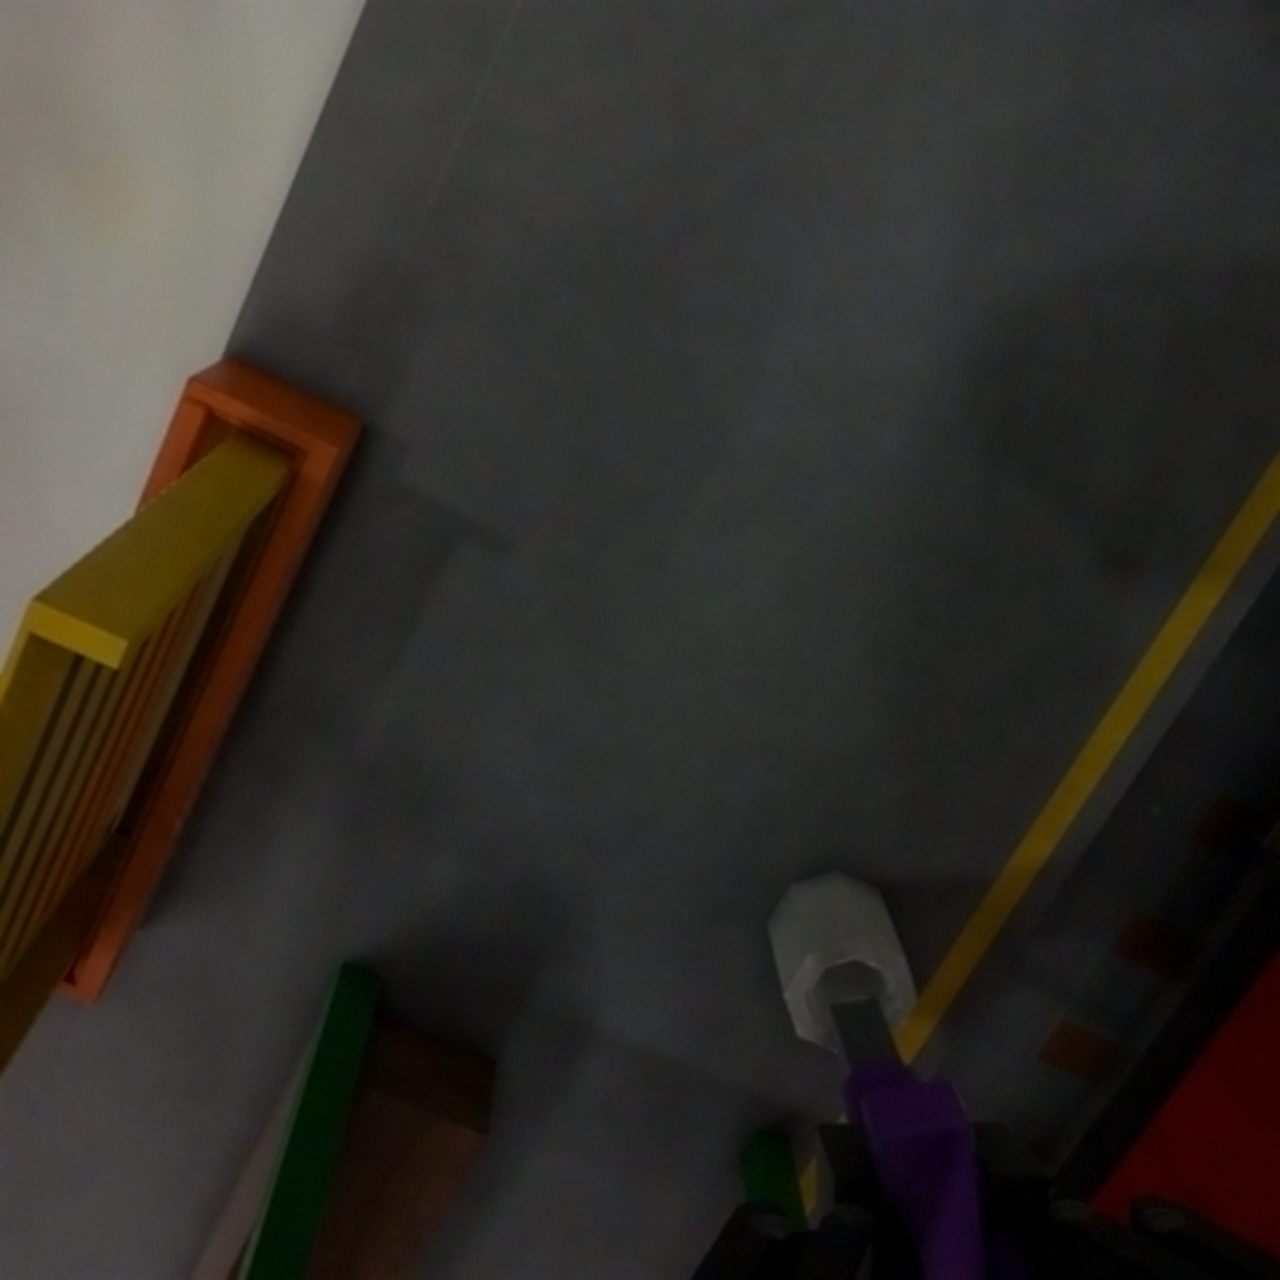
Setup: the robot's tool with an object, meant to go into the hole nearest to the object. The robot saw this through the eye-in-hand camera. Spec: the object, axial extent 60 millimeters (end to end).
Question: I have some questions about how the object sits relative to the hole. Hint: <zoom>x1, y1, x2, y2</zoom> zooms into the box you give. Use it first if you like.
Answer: <zoom>680, 890, 1010, 1220</zoom>
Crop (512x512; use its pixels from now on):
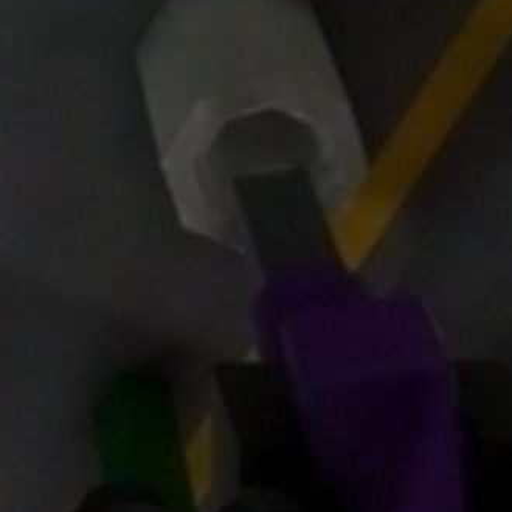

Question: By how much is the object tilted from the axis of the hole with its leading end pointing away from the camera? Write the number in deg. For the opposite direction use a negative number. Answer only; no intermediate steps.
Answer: 6

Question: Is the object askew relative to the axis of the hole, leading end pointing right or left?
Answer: left

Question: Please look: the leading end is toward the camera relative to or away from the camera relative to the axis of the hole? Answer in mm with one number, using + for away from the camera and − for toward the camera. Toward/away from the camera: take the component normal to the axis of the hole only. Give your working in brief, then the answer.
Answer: Leading end at [267, 191], hole at [266, 167]
Gap along the axis ≈ 10.8 mm
Pushed straight in, it lands at [250, 135]
Its miss has a component of 35.7 px toward the camera
Scale that way ≈ 7.59 px/mm
Offset = 35.7 / 7.59 = 4.7 mm
Final answer: -4.7

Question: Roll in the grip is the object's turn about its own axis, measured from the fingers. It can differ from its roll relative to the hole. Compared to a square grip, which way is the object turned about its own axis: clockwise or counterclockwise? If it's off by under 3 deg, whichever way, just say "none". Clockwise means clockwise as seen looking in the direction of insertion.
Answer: counterclockwise

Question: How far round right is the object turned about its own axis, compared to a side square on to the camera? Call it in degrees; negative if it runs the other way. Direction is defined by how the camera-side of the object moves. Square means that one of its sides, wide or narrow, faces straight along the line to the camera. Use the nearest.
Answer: 11
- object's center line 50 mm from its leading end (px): [375, 486]
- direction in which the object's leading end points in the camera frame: [-0.03, -0.23, 0.97]
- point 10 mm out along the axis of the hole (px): [282, 220]
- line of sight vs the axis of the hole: 35 deg
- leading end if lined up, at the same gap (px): [284, 225]
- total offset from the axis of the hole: 4.7 mm
